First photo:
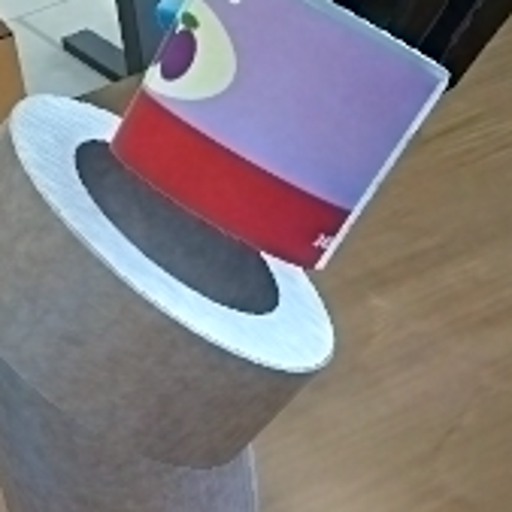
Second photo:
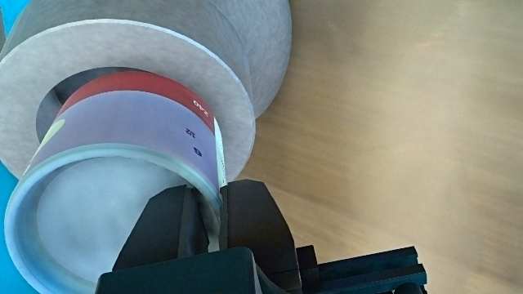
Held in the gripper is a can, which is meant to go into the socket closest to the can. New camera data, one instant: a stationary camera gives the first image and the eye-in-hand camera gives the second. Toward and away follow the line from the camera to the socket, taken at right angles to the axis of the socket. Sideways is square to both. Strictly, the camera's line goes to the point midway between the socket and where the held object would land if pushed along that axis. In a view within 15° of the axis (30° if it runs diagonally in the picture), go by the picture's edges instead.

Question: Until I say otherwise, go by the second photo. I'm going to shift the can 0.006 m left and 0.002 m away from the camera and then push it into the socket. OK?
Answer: No. Swing the can's tail end 3° right and 12° away from the camera, pivoting on its leading end. Then make that move, and slide it straight in.
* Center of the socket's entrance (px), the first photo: (179, 224)
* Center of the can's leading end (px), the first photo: (215, 205)
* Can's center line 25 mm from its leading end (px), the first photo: (266, 119)
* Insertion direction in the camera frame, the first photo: [-0.55, 0.68, 0.47]
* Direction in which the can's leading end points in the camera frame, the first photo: [-0.47, 0.82, 0.32]
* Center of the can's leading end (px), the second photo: (139, 147)
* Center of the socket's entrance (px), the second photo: (124, 135)
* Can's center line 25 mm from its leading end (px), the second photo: (131, 184)
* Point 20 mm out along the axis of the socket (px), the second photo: (119, 172)
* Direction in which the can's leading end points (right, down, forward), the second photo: [-0.08, -0.51, 0.86]
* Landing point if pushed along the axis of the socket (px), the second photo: (140, 132)
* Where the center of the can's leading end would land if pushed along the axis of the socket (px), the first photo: (195, 229)

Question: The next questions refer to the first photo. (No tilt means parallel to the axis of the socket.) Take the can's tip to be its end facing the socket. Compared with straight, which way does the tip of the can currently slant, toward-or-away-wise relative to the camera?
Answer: Toward the camera

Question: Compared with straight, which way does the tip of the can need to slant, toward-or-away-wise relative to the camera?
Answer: Away from the camera
